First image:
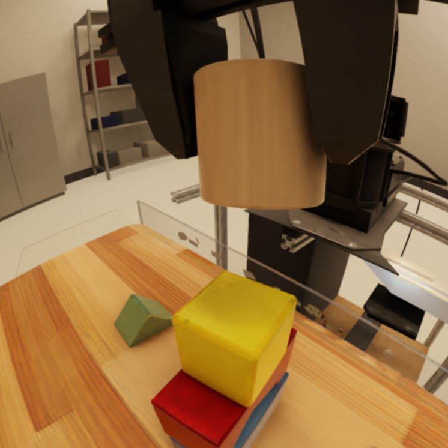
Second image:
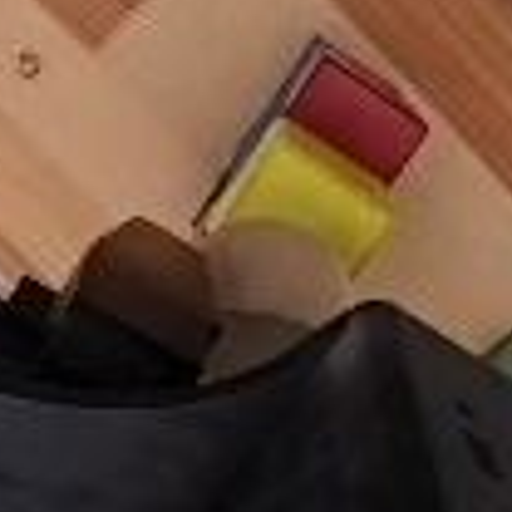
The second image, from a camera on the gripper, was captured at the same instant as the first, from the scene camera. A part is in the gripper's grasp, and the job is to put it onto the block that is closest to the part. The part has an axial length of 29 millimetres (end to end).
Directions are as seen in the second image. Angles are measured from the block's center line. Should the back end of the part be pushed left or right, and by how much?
Left, 2°

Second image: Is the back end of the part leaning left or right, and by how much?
Right, 2°

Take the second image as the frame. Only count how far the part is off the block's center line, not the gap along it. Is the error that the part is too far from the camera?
Yes

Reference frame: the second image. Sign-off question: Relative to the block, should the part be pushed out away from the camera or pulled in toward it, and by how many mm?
In toward the camera, 0.9 mm

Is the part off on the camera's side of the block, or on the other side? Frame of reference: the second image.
the other side

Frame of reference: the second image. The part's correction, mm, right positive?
5.1 mm

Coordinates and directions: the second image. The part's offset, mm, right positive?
-5.1 mm

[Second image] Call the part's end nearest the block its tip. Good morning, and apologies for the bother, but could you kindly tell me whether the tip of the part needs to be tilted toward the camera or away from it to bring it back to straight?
Away

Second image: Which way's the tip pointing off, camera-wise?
Toward the camera.
